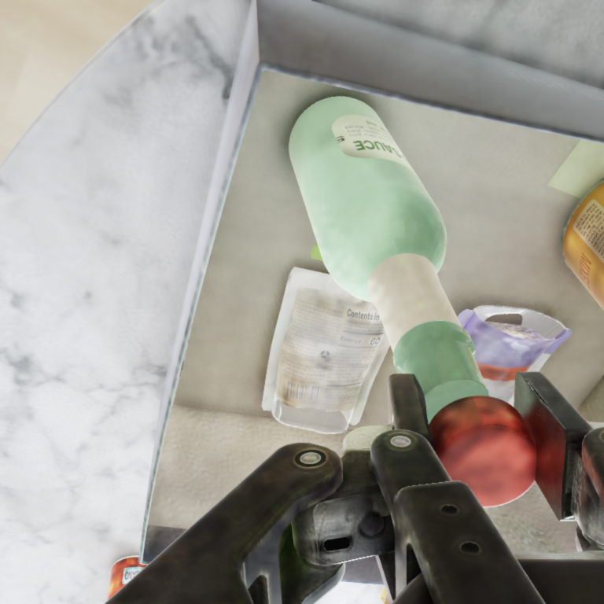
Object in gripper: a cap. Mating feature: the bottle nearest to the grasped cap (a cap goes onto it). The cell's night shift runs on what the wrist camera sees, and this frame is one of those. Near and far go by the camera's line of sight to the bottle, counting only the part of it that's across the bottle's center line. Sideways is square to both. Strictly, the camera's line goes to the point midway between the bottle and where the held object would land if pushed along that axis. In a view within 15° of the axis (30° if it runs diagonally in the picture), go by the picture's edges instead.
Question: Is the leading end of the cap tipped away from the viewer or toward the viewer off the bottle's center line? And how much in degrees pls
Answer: away, 16 degrees
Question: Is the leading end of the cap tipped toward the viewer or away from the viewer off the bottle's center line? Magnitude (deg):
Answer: away, 16 degrees
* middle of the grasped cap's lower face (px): (475, 436)
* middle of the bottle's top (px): (453, 405)
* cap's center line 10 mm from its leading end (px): (484, 460)
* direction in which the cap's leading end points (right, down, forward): [0.03, -0.39, 0.92]
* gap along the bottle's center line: 12.1 mm
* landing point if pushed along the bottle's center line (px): (461, 403)
